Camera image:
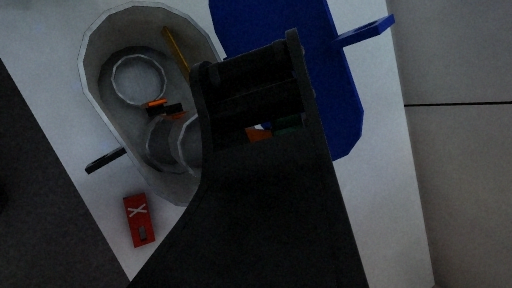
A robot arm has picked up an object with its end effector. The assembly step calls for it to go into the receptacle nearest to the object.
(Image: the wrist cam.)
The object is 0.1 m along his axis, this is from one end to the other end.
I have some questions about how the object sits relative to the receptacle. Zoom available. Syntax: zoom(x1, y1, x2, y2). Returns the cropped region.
zoom(110, 60, 260, 210)
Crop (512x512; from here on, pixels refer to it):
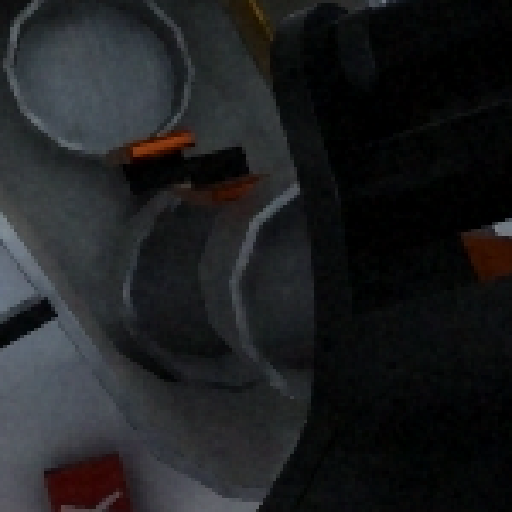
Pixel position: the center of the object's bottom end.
(306, 275)
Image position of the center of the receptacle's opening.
(235, 288)
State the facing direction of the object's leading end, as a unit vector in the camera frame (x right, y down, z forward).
[-0.45, -0.09, 0.89]
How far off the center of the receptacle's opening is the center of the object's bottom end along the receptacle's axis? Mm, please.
Unclear from nearly end-on: roughly 49 to 76 mm. A look from the side would help.
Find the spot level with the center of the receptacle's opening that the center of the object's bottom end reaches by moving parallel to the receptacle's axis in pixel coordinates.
(253, 257)
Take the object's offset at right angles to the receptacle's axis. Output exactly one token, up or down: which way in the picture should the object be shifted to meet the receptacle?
down
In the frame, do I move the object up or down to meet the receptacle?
down
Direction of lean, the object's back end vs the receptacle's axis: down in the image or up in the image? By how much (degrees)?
1° up
